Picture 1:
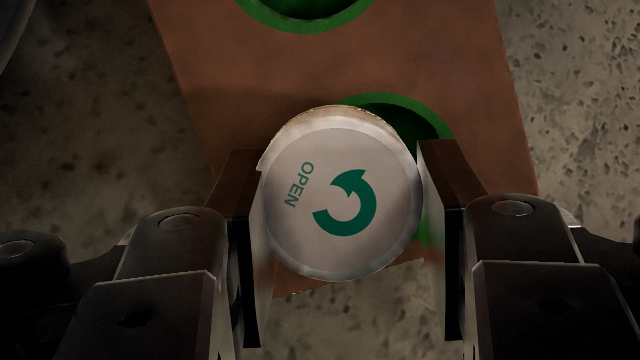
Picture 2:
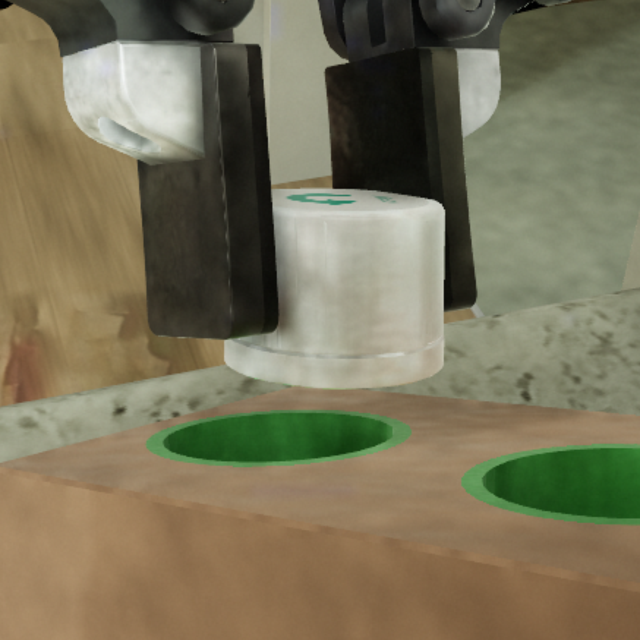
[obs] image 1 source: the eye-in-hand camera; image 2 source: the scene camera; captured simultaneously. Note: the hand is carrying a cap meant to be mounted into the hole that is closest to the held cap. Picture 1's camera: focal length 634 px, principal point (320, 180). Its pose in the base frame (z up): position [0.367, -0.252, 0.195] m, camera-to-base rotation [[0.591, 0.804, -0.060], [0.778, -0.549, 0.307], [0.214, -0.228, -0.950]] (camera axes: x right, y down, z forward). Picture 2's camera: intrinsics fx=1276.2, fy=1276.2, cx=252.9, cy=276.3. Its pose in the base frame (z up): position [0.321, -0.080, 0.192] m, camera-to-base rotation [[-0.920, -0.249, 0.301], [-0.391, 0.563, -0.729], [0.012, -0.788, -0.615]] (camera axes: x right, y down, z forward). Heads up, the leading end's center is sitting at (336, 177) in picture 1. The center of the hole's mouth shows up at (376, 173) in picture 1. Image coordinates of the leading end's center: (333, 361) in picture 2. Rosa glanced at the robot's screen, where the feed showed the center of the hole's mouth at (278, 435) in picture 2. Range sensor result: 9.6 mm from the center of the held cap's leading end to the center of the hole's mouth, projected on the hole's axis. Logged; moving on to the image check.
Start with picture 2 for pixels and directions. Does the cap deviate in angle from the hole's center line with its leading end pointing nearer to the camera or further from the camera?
further
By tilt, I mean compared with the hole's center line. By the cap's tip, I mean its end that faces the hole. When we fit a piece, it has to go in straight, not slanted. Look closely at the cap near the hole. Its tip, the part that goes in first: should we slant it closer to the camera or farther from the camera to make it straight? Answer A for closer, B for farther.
A
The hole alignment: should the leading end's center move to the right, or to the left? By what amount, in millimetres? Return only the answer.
left, 8 mm
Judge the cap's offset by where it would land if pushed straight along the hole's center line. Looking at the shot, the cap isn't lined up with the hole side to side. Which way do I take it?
Left
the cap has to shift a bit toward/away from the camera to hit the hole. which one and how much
toward, 3 mm
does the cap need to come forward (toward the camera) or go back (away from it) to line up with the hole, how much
forward, 3 mm
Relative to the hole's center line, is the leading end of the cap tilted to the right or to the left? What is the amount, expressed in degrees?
left, 4 degrees
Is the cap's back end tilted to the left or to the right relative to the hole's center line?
right
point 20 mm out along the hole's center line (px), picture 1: (381, 202)
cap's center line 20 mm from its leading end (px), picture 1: (335, 197)
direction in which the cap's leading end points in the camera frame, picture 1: [0.04, -0.17, 0.98]
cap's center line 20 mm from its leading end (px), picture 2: (337, 220)
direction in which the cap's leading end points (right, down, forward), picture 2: [-0.02, 0.98, 0.18]
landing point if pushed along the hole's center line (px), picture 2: (336, 428)
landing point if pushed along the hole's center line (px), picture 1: (337, 165)
